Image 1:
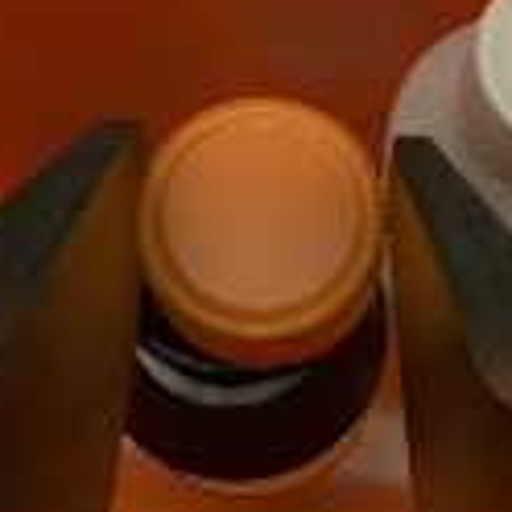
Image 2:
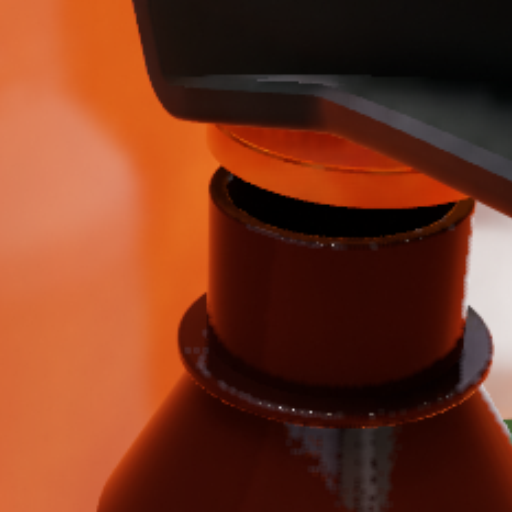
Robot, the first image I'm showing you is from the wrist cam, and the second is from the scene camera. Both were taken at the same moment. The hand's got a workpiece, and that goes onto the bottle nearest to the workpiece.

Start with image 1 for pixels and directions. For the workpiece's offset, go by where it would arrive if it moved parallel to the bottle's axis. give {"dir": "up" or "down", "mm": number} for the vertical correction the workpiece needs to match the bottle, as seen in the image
{"dir": "down", "mm": 3}
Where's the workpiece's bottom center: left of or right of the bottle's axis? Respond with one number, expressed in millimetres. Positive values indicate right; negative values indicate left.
5
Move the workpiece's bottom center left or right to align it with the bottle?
left
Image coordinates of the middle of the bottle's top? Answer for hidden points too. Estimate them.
(223, 274)
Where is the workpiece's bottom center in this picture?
(265, 246)
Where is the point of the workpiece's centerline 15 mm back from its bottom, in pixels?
(260, 217)
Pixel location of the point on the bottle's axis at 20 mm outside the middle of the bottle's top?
(212, 235)
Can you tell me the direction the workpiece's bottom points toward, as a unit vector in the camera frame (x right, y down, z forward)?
[-0.01, 0.32, 0.95]
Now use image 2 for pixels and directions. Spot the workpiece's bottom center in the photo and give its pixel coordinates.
(364, 141)
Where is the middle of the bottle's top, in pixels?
(342, 187)
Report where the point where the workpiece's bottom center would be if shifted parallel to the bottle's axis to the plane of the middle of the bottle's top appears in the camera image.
(363, 162)
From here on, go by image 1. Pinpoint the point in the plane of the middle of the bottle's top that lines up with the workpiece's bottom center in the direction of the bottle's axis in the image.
(266, 250)
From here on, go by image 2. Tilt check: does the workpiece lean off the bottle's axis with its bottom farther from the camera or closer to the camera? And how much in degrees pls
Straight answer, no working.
farther, 1°
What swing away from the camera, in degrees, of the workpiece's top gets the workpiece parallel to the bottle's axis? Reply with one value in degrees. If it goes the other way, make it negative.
1
